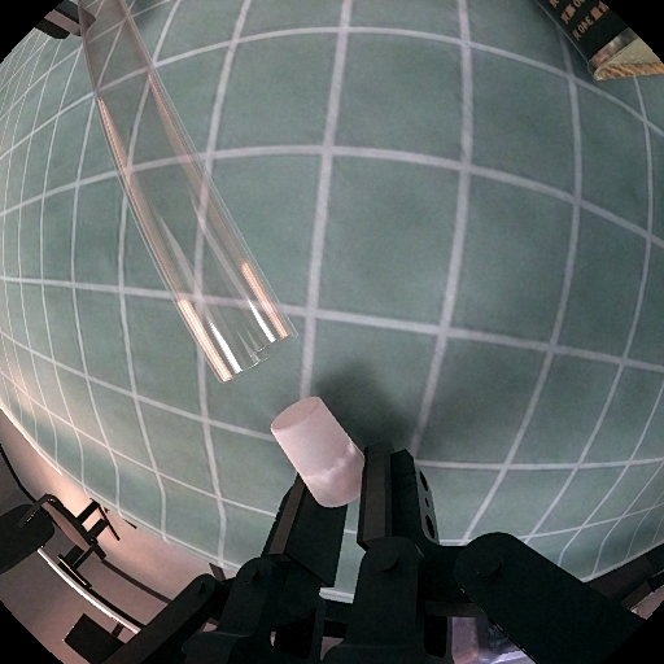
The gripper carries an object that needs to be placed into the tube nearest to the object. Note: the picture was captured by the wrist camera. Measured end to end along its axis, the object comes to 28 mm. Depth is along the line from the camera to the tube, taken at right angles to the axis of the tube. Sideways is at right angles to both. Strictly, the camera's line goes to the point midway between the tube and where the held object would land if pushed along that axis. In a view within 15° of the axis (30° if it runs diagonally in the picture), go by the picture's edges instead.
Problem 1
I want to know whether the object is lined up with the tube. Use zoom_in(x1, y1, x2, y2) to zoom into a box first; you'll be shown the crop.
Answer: zoom_in(110, 270, 330, 490)
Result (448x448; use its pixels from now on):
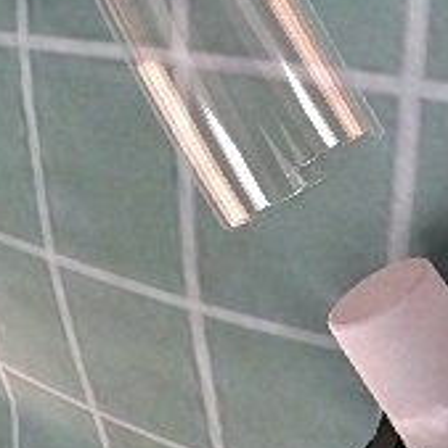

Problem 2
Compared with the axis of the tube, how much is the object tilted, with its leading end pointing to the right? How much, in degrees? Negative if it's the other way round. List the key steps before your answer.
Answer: Leading end at (376, 290)
10 mm back along its center line: (415, 347)
If it were straight, that would be at (415, 346)
The difference has a component of 0.3 px to the right
At about 7.29 px/mm, that's 0.3 / 7.29 = 0.0 mm
Its tail end leans asin(0.0 / 10) = 0° that way
Answer: 0

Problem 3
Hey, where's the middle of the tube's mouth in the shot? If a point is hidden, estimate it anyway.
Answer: (304, 179)

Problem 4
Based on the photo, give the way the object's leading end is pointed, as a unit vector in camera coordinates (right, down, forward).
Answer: [-0.50, -0.86, -0.15]

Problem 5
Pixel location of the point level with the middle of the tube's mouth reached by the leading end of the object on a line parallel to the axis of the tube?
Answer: (299, 169)

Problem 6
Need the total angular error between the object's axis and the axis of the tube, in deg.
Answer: 1°
